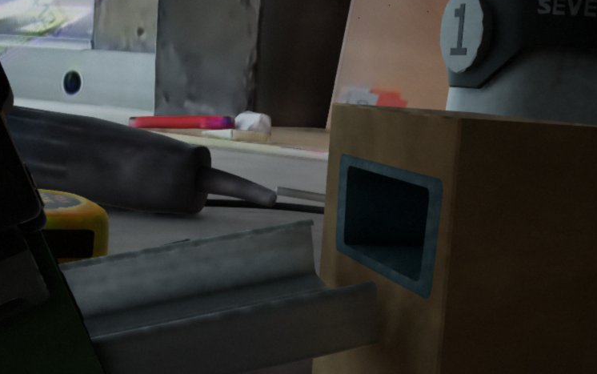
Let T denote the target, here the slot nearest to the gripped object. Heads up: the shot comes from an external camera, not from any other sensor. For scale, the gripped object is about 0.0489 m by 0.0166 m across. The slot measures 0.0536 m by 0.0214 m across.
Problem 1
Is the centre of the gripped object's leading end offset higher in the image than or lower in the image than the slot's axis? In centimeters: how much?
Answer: Lower, 1.50 cm

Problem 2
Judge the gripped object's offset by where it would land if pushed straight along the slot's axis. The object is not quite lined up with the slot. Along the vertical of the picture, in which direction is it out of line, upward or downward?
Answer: Downward

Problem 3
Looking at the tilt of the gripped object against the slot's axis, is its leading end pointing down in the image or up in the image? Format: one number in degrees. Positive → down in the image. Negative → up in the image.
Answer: -12

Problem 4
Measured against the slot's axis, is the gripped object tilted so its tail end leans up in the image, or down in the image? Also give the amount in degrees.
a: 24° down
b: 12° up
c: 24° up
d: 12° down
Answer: d

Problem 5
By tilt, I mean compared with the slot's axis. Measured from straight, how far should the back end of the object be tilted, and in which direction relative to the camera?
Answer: 2°, toward the camera

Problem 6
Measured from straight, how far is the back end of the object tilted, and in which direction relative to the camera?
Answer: 2°, away from the camera

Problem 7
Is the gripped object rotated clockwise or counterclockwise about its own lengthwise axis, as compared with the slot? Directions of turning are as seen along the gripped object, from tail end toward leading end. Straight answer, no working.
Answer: Clockwise

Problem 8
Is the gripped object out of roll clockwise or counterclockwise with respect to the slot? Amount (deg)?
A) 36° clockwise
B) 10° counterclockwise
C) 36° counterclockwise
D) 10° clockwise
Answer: D

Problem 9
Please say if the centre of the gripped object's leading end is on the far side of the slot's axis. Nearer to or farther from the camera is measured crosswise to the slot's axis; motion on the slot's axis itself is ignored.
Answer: Yes

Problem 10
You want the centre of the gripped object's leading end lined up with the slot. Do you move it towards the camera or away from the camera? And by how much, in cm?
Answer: Towards, 1.30 cm
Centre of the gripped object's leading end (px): (342,278)
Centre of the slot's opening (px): (381,218)
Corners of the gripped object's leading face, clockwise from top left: (309,217), (376,284), (379,349), (313,272)
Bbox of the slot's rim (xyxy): [342, 164, 429, 284]
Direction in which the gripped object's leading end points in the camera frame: [0.95, -0.16, 0.28]
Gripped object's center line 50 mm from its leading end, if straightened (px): (145,275)
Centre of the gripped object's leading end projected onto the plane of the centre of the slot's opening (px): (361,278)
